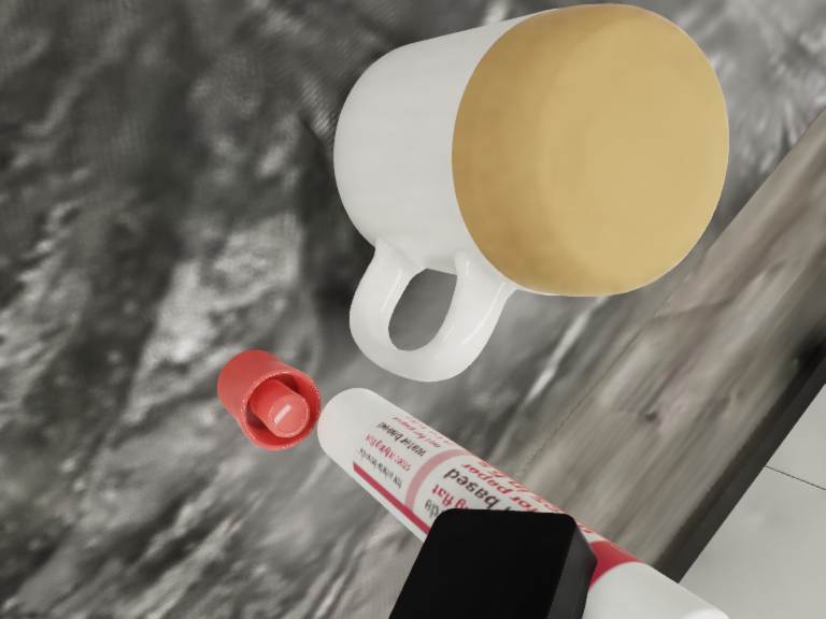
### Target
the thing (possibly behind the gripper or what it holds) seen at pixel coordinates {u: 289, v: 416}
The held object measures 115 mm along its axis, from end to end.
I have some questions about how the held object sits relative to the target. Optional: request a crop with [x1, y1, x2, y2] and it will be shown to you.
[230, 320, 450, 540]
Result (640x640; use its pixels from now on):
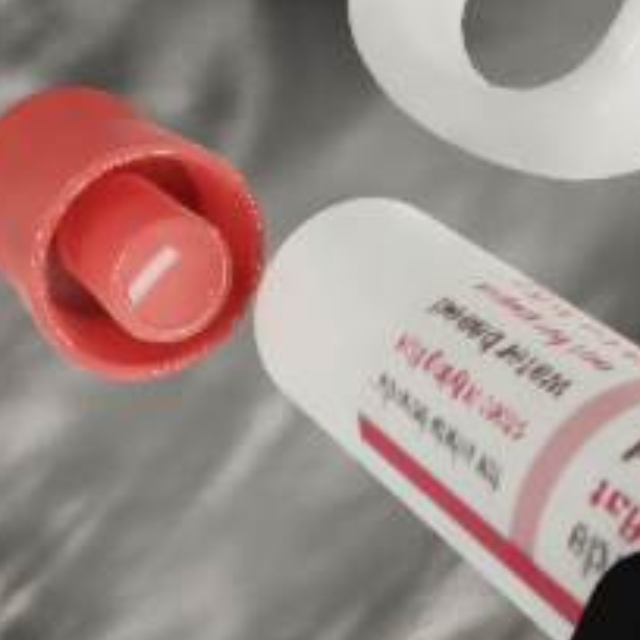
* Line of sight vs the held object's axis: 31.6°
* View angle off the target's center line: 27.1°
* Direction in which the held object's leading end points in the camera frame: [-0.49, -0.18, 0.85]
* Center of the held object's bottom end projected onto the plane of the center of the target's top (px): (344, 294)
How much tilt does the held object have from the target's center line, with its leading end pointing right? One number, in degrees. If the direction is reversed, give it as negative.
-0.2
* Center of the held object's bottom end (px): (355, 302)
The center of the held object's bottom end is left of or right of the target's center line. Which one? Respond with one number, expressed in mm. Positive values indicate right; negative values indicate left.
14
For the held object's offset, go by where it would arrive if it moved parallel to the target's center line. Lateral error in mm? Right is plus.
14 mm
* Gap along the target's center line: 2 mm
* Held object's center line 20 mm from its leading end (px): (478, 395)
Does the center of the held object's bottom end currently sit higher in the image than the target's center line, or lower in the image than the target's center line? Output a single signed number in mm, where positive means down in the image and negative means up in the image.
3
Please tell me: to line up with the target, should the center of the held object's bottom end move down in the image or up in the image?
Up
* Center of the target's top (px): (173, 281)
